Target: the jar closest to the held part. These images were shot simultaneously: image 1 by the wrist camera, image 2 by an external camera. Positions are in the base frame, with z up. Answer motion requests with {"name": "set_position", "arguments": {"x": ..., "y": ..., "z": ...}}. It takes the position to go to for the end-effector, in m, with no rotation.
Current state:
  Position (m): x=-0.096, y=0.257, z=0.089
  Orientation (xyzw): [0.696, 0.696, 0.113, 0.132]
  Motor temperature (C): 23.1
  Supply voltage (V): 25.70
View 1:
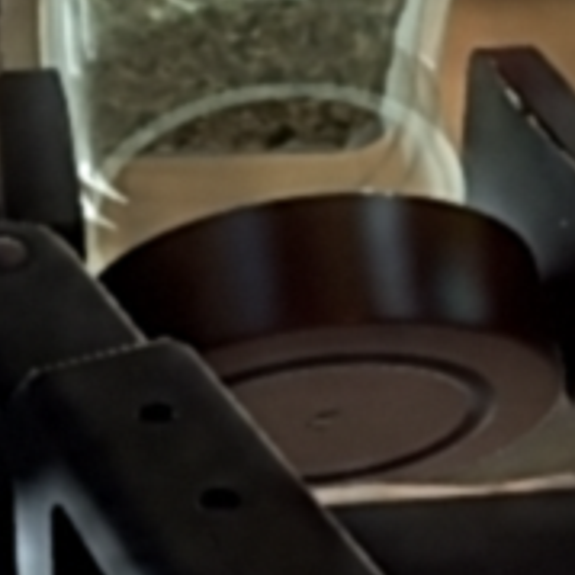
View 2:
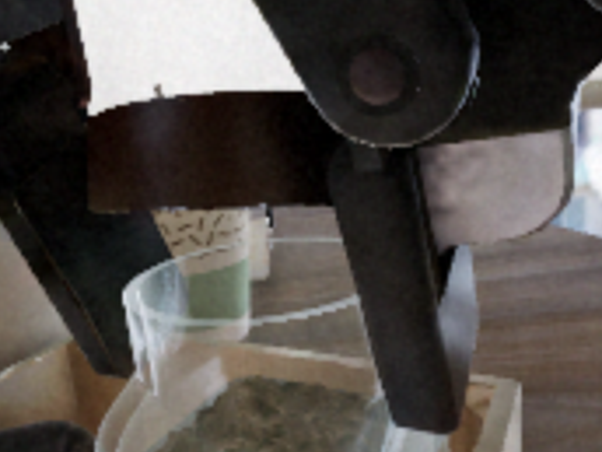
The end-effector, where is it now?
x=-0.096, y=0.257, z=0.089
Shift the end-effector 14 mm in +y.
{"name": "set_position", "arguments": {"x": -0.096, "y": 0.271, "z": 0.089}}
